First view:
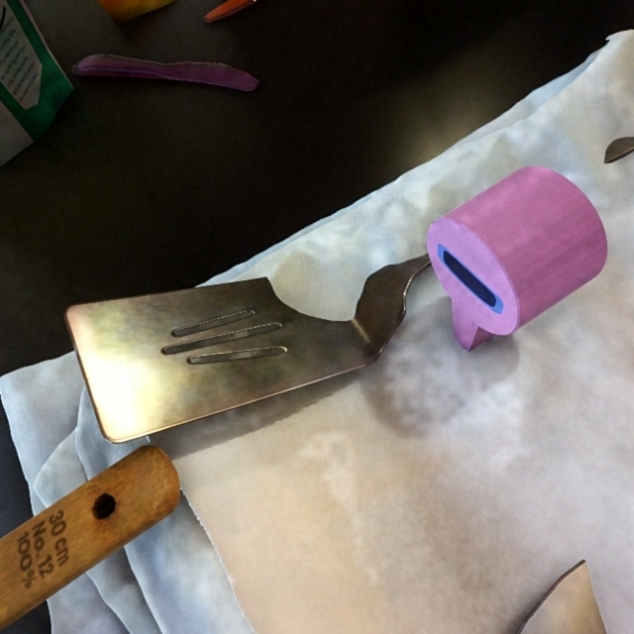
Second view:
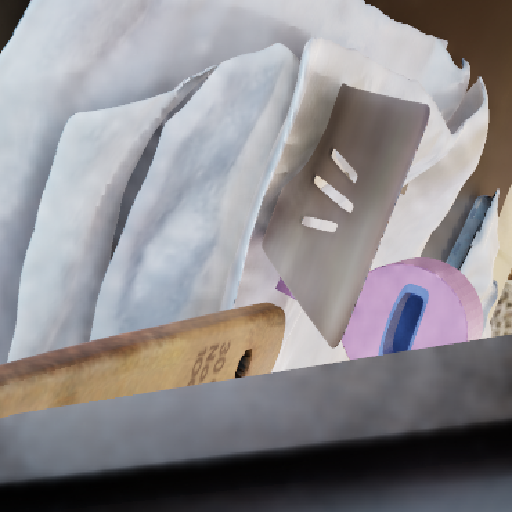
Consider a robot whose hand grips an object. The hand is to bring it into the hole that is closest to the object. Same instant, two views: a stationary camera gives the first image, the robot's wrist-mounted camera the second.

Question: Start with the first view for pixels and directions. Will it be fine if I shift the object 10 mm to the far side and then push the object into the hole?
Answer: No. That move goes the wrong way. Move the object 10 mm to the near side. Then push it straight in.
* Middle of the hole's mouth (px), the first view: [468, 279]
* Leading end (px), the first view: [171, 468]
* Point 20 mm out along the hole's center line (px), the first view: [413, 314]
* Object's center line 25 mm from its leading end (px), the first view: [96, 519]
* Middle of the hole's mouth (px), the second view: [401, 328]
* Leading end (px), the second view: [266, 347]
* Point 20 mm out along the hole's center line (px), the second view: [386, 336]
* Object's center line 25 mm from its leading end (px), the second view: [220, 363]
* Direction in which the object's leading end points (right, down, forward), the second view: [0.44, 0.01, 0.90]
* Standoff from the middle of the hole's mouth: 103 mm
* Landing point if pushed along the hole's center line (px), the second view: [379, 301]
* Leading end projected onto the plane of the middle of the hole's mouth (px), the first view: [455, 286]

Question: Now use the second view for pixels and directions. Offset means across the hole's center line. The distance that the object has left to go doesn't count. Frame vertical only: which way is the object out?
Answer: Toward the top

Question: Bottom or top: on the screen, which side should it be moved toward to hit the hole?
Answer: bottom
